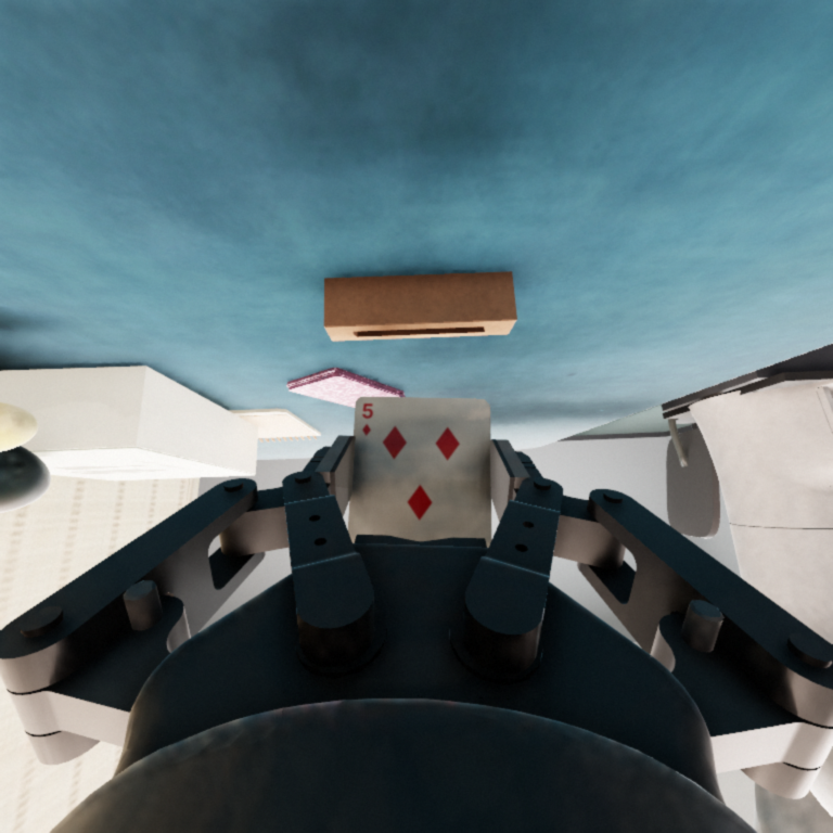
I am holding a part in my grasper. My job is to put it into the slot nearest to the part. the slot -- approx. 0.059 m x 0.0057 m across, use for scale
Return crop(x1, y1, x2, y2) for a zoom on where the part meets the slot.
crop(230, 300, 560, 630)
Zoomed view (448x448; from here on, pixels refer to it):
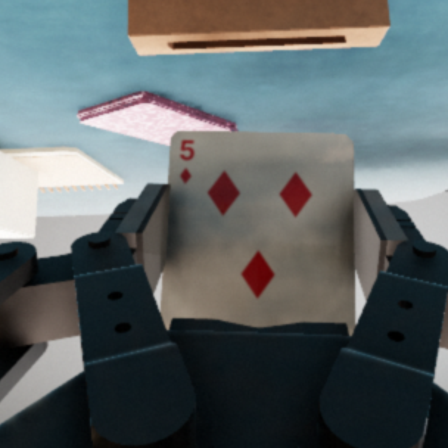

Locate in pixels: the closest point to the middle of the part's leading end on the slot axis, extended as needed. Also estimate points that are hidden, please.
(262, 131)

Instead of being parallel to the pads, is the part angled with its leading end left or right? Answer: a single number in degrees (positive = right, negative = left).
-0.2

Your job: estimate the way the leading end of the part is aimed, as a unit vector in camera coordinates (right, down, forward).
[0.03, -0.98, 0.20]

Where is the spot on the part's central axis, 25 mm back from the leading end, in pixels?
(261, 211)

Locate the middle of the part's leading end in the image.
(262, 132)

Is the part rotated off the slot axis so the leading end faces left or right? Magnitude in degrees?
right, 3.9°

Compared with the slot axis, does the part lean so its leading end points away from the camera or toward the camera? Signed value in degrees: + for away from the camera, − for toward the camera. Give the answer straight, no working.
-0.5

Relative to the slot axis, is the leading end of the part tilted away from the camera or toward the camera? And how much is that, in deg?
toward, 0.5°

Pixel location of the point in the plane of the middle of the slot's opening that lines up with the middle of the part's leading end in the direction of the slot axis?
(258, 44)

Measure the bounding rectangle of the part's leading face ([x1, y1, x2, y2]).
[173, 129, 352, 136]

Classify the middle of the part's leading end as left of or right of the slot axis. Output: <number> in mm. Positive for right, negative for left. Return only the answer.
+0.2

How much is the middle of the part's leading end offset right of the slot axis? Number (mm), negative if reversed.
+0.2

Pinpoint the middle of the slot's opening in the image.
(257, 42)

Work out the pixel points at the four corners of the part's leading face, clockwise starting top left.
(173, 129), (352, 132), (349, 136), (176, 133)
